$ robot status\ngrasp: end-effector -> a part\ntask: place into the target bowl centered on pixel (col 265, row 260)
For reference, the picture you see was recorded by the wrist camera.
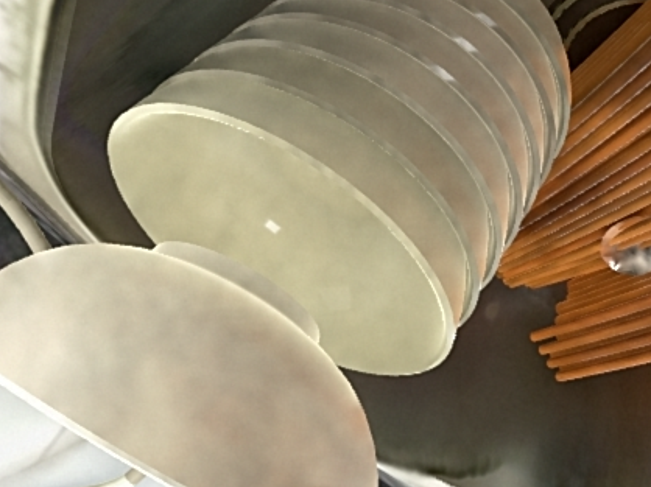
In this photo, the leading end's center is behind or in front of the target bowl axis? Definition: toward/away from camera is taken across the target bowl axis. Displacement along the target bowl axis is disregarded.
In front

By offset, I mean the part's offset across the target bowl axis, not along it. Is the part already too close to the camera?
Yes

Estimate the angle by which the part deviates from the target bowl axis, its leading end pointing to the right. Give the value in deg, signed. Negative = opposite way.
-5

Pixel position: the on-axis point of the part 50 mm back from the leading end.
(137, 465)

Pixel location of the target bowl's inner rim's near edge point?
(324, 176)

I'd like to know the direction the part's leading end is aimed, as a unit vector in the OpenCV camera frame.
[0.46, -0.77, 0.45]

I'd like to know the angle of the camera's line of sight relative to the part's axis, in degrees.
72 deg

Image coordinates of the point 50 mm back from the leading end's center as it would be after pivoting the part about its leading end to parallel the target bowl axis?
(121, 455)

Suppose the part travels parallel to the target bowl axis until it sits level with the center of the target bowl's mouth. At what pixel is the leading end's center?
(270, 247)

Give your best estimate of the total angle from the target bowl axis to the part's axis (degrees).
5 deg
